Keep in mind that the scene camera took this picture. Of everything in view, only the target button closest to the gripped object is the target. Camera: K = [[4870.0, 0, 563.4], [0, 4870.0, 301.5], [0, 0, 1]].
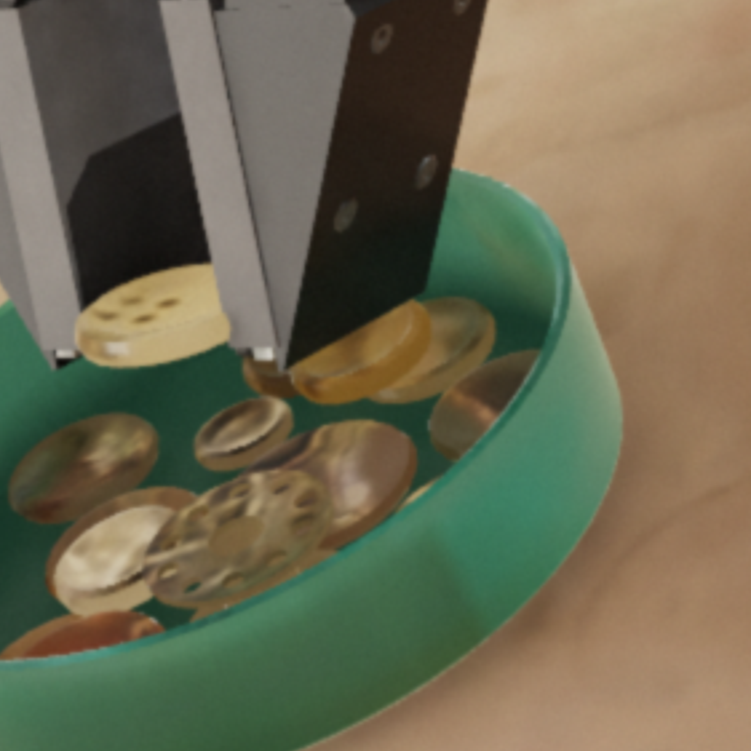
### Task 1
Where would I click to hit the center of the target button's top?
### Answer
(312, 482)
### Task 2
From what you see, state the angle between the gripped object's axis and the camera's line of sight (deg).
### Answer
70 degrees
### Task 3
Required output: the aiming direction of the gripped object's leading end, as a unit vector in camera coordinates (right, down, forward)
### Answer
[0.24, 0.90, 0.36]
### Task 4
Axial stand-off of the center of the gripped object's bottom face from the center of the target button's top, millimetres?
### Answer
27.0 mm
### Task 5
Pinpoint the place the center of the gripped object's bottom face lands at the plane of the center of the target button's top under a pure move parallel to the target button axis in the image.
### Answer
(275, 538)
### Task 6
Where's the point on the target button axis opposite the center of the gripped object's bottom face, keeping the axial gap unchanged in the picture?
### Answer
(213, 279)
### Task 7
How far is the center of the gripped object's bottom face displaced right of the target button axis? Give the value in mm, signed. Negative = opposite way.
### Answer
-6.0
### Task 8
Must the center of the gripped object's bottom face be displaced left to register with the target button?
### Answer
No
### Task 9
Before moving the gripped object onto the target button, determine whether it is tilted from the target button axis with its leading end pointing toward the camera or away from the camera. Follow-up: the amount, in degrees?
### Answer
Toward, 8 degrees
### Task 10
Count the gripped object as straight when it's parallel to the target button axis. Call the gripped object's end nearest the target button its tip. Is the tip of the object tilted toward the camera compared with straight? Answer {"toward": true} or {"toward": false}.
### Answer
{"toward": true}
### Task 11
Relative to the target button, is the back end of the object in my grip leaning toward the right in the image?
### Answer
Yes
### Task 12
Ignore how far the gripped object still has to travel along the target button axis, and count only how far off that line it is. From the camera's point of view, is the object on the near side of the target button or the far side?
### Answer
The near side.
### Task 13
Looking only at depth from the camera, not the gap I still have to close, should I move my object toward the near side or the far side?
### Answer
Toward the far side.
